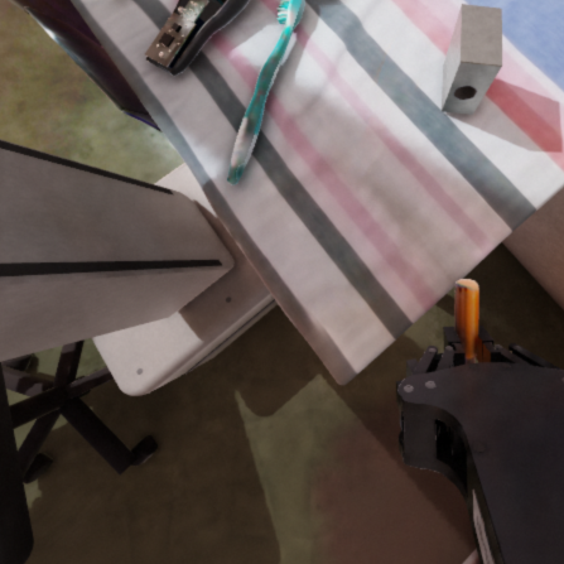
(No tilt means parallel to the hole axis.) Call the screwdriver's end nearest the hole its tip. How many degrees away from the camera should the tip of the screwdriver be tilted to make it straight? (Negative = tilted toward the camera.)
15°

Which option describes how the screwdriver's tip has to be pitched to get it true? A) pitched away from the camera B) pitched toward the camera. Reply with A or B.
A

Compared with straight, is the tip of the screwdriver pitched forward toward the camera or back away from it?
The tip is pitched forward toward the camera.

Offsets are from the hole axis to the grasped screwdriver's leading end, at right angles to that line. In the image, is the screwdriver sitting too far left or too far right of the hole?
Right

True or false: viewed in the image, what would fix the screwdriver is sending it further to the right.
False
